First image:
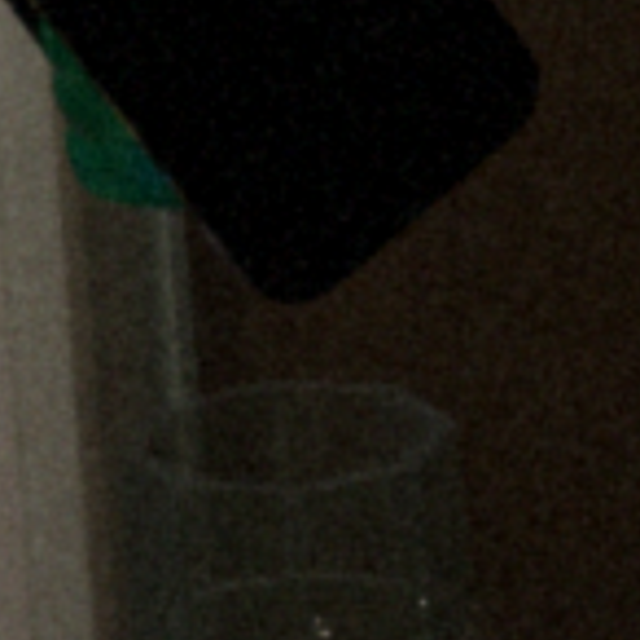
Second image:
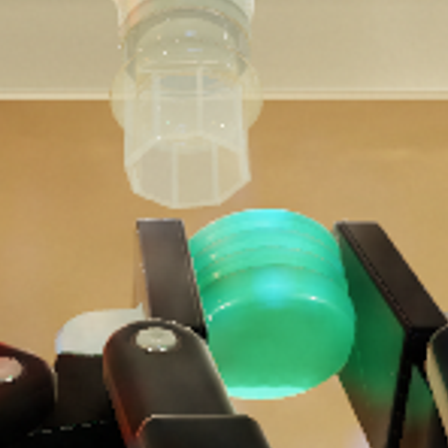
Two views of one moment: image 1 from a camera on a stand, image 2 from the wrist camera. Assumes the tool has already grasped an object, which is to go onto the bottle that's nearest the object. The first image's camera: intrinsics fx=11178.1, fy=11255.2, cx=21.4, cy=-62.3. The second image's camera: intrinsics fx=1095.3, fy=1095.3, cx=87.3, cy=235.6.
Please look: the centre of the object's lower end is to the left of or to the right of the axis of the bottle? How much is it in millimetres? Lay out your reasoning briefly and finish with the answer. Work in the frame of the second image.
Leading end at (255, 265), bottle at (187, 171)
Gap along the axis ≈ 15.3 mm
Pushed straight on, it lands at (251, 187)
Its miss has a component of 63.6 px right
Scale that way ≈ 6.24 px/mm
Offset = 63.6 / 6.24 = 10.2 mm
Answer: right, 10.2 mm
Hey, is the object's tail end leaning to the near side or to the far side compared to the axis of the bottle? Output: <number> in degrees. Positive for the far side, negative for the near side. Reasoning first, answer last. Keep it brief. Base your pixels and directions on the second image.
If it were straight, the object would be seen about 57° from end-on
It's seen about 48° from end-on
Its tail end leans 57 - 48 = 9° to the near side, so its leading end points to the far side
Answer: -9
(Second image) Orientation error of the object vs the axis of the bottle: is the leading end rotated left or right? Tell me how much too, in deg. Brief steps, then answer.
Leading end at (255, 265)
10 mm back along its center line: (264, 314)
If it were straight, that would be at (258, 321)
The difference has a component of 5.4 px right
At about 6.8 px/mm, that's 5.4 / 6.8 = 0.8 mm
Its tail end leans asin(0.8 / 10) = 5° that way, so its leading end points left
Answer: left, 5°
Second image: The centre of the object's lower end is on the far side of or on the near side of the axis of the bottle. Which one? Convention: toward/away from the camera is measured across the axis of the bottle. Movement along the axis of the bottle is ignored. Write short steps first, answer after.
The second image: leading end at (255, 265), bottle at (187, 171)
The first image: leading end at (283, 135), bottle at (287, 435)
Let g be the gap along the axis, d the offset away from the second image's camera, and s the offset to the right in the second image
s ≈ 10.2 mm
In the second image it looks 14.7 mm out along the axis: 0.78 g + 0.62 d - 0.02 s = 14.7
In the first image it looks 0.9 mm across the axis (right is positive): 0.94 d - 0.35 s = 0.9
Solving: g = 15.3 mm, d = 4.8 mm
Answer: far side
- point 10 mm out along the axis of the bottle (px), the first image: (277, 278)
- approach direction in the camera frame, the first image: [0.07, 0.95, 0.29]
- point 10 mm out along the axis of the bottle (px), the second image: (188, 222)
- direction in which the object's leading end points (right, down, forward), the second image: [-0.02, -0.71, 0.70]
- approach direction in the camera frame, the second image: [0.04, -0.82, 0.57]
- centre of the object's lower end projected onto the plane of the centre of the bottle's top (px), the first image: (298, 373)
